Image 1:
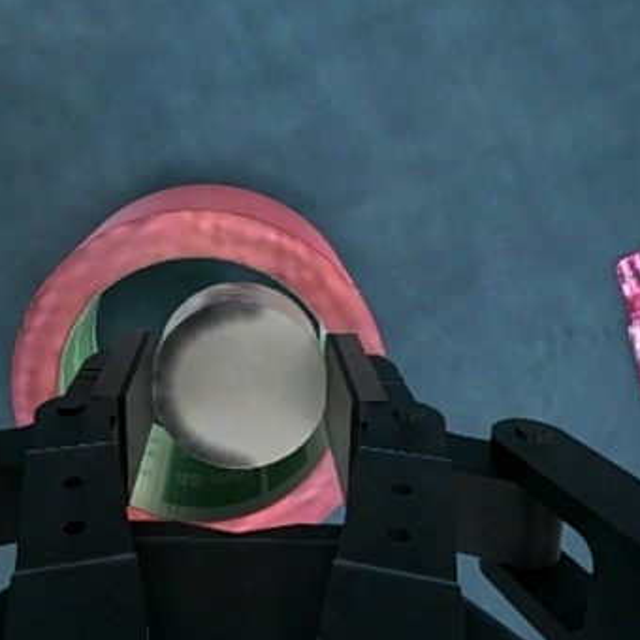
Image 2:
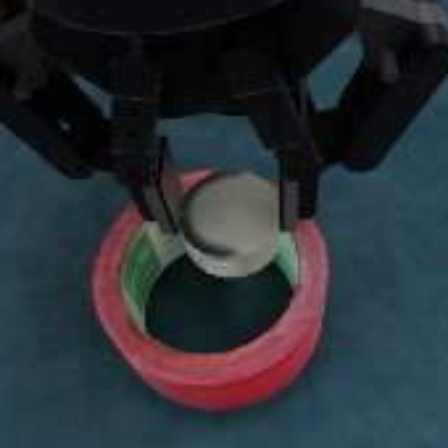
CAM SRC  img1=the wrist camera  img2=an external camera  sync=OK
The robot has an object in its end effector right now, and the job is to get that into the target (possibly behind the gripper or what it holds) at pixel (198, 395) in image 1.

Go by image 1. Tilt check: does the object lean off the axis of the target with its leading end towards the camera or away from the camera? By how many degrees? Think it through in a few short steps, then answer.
If it were straight, the object would be seen about 22° from end-on
It's seen about 21° from end-on
Its tail end leans 22 - 21 = 1° towards the camera, so its leading end points away from the camera
Answer: Away, 1°
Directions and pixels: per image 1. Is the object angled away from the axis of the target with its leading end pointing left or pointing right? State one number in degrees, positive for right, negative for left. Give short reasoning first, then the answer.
Leading end at [239, 358]
10 mm back along its center line: [239, 374]
If it were straight, that would be at [239, 374]
The difference has a component of 0.1 px left
At about 4.2 px/mm, that's 0.1 / 4.2 = 0.0 mm
Its tail end leans asin(0.0 / 10) = 0° that way
Answer: 0
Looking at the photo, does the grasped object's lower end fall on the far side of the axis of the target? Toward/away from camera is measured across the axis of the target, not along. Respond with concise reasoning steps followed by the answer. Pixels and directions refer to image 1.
Image 1: leading end at [239, 358], target at [198, 395]
Image 2: leading end at [233, 234], target at [207, 266]
Let g be the gap along the axis, d the offset away from image 1's camera, and s the offset to the right in image 1
s ≈ 9.8 mm
In image 1 it looks -10.4 mm out along the axis: 0.43 g + 0.9 d - 0.06 s = -10.4
In image 2 it looks 10.1 mm out along the axis: 0.46 g - 0.83 d - 0.32 s = 10.1
Solving: g = 4.9 mm, d = -13.2 mm
Answer: No
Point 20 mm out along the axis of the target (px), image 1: [193, 432]
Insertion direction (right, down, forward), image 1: [0.02, -0.20, 0.98]
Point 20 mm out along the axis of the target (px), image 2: [201, 243]
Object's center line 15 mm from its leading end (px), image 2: [229, 215]
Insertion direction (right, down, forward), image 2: [0.09, 0.38, 0.92]
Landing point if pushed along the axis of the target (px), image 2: [234, 240]
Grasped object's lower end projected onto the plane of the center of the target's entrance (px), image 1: [239, 351]
